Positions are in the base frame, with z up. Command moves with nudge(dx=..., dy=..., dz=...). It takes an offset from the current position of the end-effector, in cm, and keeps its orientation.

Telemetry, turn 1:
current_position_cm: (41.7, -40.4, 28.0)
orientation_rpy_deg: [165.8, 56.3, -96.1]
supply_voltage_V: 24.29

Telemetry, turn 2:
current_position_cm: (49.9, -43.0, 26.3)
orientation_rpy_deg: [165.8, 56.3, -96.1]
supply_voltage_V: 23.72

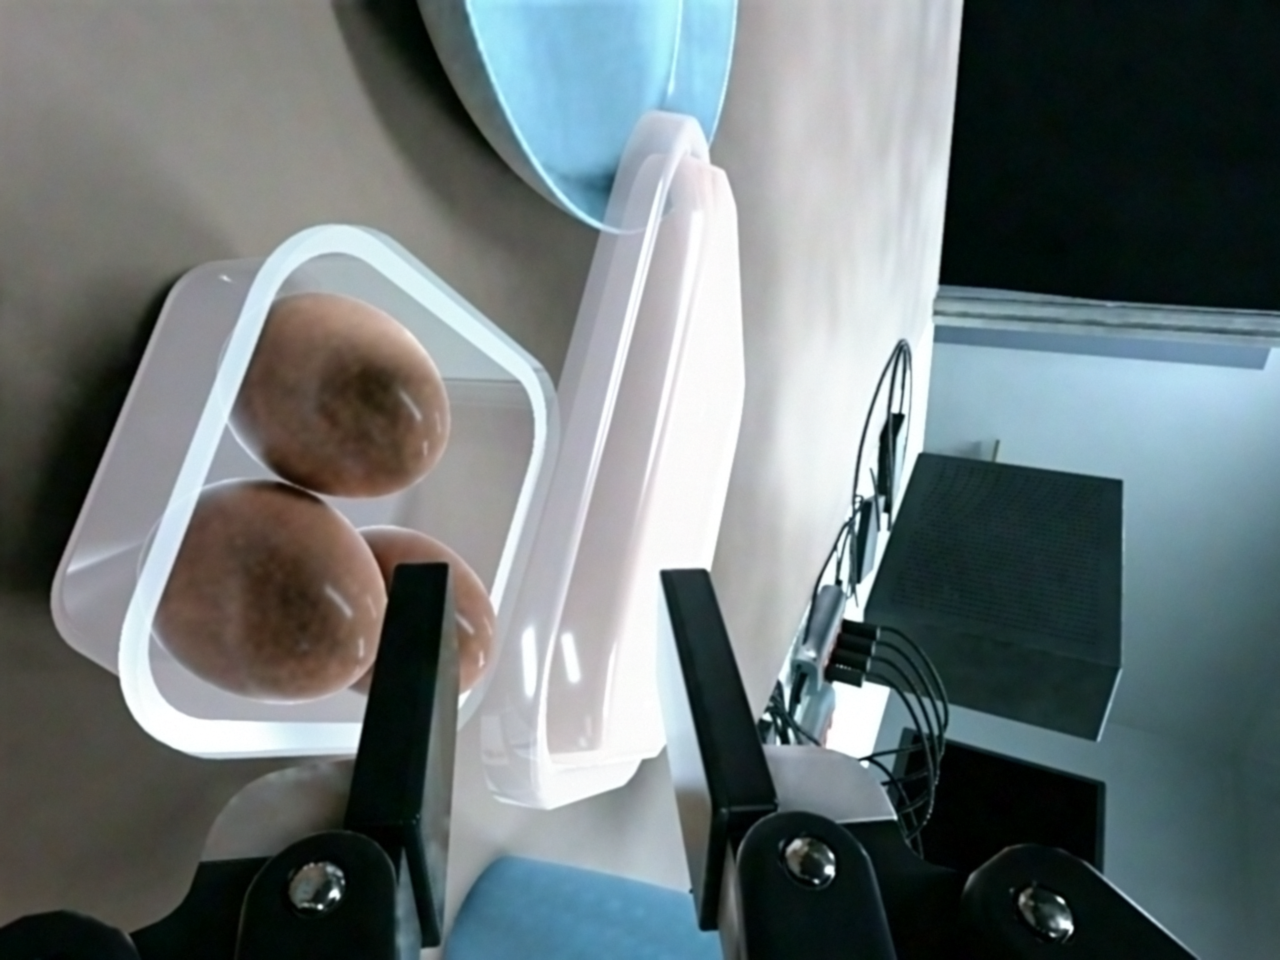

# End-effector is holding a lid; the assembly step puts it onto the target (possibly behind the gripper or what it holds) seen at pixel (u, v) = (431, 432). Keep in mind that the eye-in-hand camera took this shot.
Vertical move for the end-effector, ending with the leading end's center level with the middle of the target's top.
nudge(dx=0.0, dy=0.0, dz=-4.4)

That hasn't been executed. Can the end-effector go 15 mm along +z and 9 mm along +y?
nudge(dx=0.0, dy=0.9, dz=1.5)
